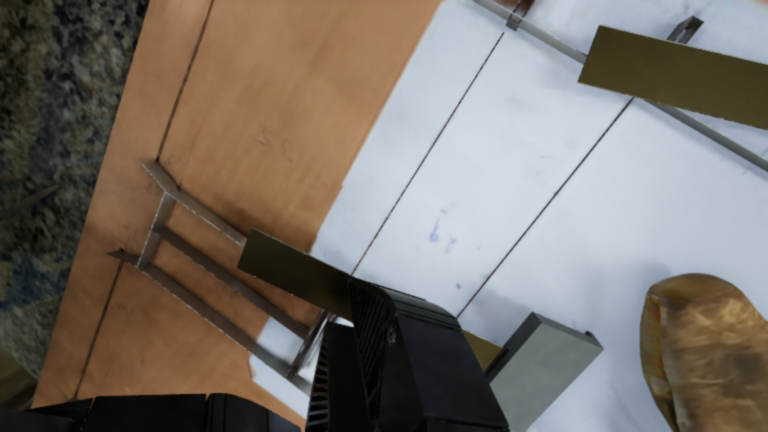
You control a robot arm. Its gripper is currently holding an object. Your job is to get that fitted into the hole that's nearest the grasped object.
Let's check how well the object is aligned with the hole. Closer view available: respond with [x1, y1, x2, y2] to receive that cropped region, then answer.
[450, 300, 550, 400]
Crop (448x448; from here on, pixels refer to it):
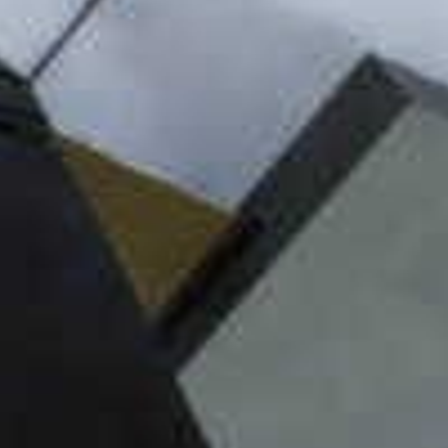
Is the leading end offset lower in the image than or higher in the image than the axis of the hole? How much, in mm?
0 mm
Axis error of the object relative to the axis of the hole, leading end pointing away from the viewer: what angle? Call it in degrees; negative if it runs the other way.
-12.5
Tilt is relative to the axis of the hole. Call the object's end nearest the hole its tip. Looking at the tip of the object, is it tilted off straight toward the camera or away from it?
Toward
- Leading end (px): (177, 286)
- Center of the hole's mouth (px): (195, 296)
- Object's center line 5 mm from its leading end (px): (138, 268)
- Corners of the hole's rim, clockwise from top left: (256, 211), (265, 225), (135, 378), (129, 364)
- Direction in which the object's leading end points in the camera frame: [0.89, 0.44, 0.06]
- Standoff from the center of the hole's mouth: 3 mm
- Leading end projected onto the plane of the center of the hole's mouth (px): (195, 292)
